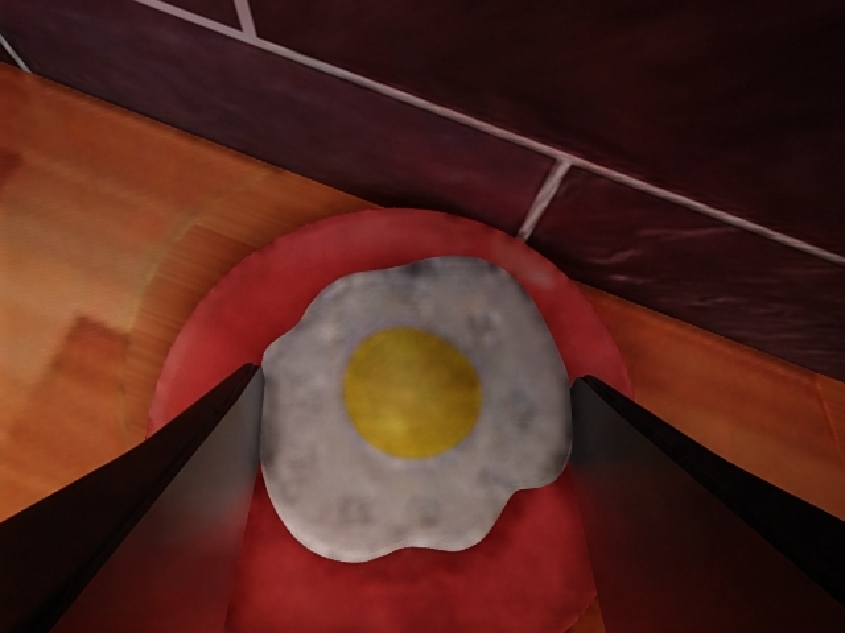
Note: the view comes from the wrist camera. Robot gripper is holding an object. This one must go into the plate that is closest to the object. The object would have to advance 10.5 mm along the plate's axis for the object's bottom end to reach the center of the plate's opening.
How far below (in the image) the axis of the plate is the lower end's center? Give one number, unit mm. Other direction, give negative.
-5

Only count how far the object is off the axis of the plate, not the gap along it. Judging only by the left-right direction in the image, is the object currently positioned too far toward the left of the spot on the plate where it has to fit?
No
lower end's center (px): [412, 400]
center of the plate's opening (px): [405, 434]
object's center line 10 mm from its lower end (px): [415, 387]
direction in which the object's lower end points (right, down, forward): [-0.08, 0.33, 0.94]
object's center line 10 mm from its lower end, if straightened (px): [415, 391]
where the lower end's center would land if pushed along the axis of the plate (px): [409, 407]
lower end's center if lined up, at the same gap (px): [407, 429]
